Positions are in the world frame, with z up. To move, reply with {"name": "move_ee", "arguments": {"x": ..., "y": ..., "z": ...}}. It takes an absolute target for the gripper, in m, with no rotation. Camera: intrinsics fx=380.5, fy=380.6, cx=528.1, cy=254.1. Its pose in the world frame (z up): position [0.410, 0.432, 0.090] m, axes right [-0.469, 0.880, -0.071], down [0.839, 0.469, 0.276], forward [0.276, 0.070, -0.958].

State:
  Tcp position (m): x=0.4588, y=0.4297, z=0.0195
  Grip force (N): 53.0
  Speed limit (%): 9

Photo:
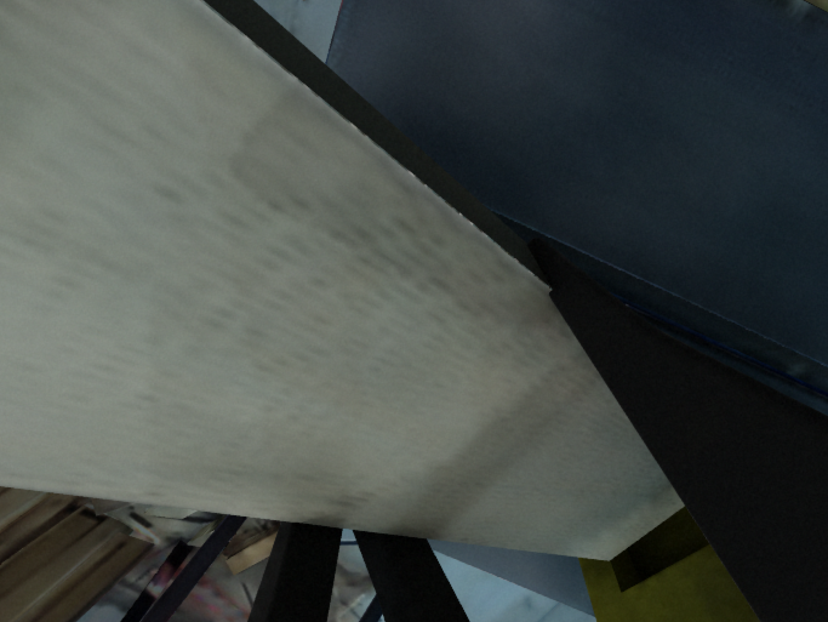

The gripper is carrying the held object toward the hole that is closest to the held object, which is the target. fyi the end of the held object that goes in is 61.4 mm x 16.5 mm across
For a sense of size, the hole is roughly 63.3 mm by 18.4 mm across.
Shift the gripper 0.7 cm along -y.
{"name": "move_ee", "arguments": {"x": 0.4588, "y": 0.4227, "z": 0.0195}}
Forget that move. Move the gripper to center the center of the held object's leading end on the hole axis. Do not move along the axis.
{"name": "move_ee", "arguments": {"x": 0.4605, "y": 0.4334, "z": 0.0278}}
